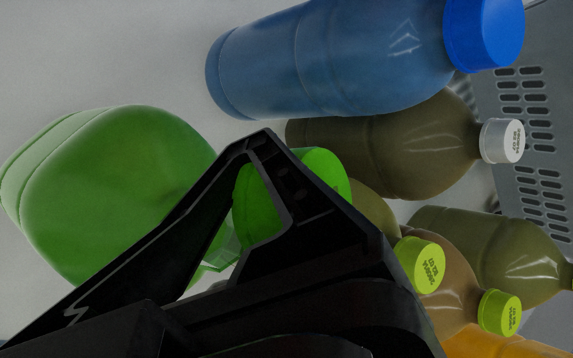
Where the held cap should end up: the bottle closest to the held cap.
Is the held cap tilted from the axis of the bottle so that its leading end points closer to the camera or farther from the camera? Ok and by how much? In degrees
Closer, 13.3°

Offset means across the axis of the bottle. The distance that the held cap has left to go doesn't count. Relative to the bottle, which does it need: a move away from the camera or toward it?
away

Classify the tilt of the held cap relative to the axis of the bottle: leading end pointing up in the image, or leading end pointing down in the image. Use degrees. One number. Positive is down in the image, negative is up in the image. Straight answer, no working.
12.0

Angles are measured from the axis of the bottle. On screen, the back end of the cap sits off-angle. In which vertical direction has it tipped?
Up

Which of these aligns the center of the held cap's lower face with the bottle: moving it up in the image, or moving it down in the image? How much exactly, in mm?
Down, 14 mm

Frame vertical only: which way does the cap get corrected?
Toward the bottom
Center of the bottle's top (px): [218, 236]
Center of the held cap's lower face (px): [271, 206]
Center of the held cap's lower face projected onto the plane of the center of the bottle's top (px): [214, 193]
